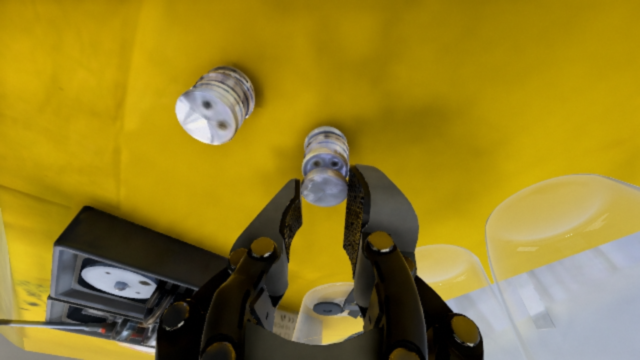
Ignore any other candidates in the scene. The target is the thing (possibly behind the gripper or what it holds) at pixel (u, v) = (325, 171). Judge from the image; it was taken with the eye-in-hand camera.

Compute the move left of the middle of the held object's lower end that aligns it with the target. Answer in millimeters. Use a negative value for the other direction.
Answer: -0.1
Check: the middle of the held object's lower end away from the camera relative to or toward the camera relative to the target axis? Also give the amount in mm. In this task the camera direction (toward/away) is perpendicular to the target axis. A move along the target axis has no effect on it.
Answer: Away, 5.8 mm
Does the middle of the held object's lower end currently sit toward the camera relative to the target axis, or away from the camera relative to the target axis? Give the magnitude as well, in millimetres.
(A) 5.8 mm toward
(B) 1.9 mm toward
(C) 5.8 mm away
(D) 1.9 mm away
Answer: C
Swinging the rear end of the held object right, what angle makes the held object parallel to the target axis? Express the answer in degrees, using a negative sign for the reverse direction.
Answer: 1
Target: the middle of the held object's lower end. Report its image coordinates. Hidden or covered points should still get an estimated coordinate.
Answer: [325, 183]
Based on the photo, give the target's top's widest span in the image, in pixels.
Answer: 48 px
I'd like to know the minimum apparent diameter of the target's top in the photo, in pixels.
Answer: 37 px
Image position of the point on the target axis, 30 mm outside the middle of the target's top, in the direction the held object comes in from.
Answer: [324, 214]
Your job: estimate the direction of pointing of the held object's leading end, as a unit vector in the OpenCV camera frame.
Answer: [0.05, -0.69, 0.72]
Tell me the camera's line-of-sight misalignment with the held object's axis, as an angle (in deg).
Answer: 44°
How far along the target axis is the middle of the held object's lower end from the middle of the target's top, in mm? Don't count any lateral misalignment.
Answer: 2.9 mm
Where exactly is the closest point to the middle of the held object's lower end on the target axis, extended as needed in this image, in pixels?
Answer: [325, 175]
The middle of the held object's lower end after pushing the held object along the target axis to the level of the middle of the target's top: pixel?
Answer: [325, 179]
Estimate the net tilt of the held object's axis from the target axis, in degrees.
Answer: 2°
